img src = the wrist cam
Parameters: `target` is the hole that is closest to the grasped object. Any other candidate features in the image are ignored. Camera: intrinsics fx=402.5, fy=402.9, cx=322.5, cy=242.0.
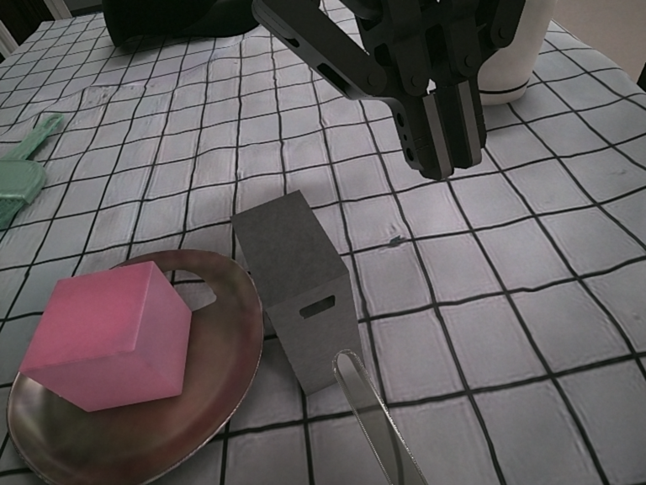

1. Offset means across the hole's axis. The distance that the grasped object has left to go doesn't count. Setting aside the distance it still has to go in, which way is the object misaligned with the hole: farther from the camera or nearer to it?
Farther
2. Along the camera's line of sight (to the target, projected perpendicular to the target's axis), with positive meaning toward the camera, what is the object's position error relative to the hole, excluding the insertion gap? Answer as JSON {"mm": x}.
{"mm": -10.0}
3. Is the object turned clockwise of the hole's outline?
No.
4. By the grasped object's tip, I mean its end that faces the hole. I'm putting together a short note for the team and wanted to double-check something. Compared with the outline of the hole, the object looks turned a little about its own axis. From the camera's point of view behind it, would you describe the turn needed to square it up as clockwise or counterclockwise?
Clockwise
